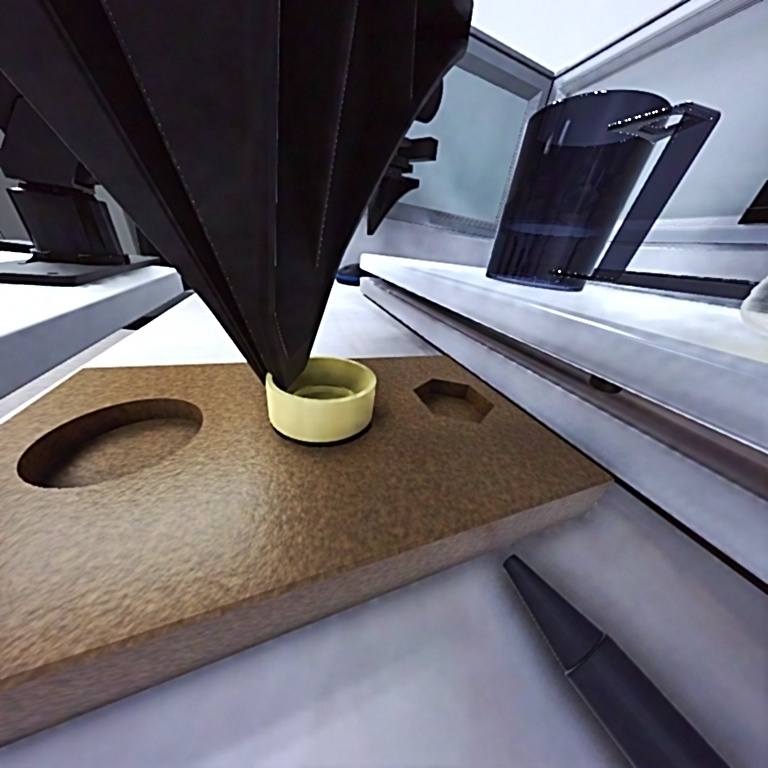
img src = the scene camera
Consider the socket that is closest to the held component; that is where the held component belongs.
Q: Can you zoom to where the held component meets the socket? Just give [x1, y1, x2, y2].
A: [200, 330, 400, 530]
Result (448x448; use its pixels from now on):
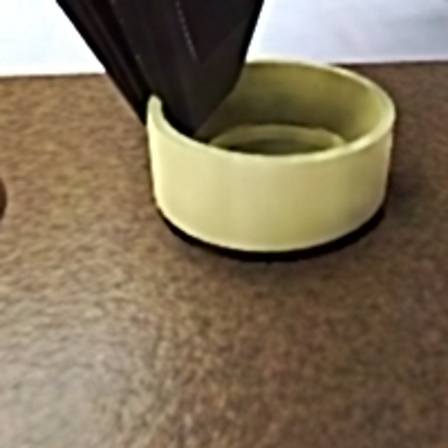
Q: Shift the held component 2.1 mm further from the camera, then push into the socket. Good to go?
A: No. Tilt the held component's back end 2 deg nearer to the camera, pivoting on its bottom. Then make that move, and slide it straight in.
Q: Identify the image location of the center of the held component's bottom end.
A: (276, 184)
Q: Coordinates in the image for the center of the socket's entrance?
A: (280, 182)
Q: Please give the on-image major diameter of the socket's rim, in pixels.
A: 235
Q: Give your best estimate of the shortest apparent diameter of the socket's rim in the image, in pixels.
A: 136
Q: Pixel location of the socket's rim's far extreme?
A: (280, 126)
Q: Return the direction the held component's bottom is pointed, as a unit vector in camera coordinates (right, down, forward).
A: [-0.12, 0.89, 0.44]
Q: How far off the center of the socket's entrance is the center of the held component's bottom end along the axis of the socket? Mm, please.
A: 1.3 mm
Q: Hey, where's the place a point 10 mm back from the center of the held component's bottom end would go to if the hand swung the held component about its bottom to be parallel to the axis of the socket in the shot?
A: (276, 122)
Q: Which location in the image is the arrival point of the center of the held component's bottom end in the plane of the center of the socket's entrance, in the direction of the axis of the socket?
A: (276, 191)
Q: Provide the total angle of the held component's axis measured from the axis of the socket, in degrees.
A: 2
